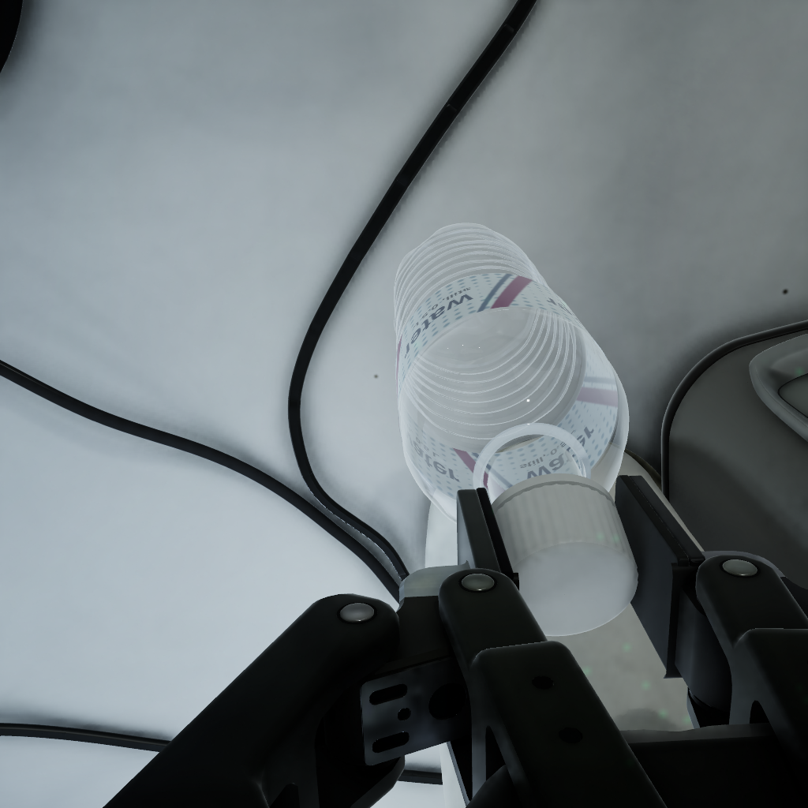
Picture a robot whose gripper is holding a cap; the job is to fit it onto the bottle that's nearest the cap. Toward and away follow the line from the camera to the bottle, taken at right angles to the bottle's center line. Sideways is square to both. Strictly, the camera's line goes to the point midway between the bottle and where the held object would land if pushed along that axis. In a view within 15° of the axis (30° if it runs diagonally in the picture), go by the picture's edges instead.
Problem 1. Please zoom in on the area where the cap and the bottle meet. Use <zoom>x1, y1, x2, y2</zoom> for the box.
<zoom>420, 370, 720, 670</zoom>
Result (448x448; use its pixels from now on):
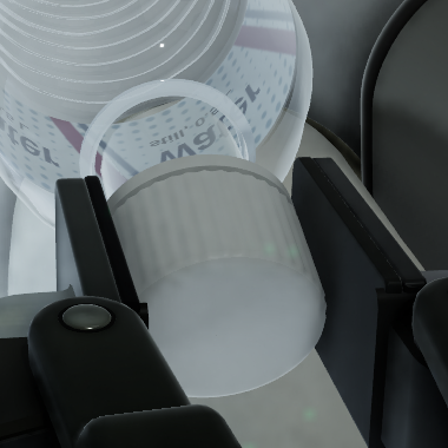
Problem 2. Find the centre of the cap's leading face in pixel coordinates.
(193, 230)
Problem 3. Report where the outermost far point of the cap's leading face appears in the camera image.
(218, 293)
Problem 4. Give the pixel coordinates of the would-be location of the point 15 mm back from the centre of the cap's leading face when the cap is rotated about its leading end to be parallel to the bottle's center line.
(216, 292)
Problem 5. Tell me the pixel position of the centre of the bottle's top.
(186, 214)
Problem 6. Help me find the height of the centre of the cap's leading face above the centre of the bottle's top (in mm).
15 mm
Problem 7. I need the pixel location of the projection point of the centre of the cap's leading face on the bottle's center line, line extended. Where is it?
(206, 269)
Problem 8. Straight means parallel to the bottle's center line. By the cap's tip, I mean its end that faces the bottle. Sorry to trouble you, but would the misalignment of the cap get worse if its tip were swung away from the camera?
No
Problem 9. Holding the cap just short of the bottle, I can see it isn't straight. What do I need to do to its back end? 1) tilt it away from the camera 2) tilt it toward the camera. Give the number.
2
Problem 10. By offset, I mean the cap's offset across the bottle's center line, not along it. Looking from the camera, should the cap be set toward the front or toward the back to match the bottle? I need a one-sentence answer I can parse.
It should be set toward the back.
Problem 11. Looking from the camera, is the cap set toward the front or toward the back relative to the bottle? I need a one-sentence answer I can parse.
It is set toward the front.
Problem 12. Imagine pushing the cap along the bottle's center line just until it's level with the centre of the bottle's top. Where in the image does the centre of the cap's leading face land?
(173, 177)
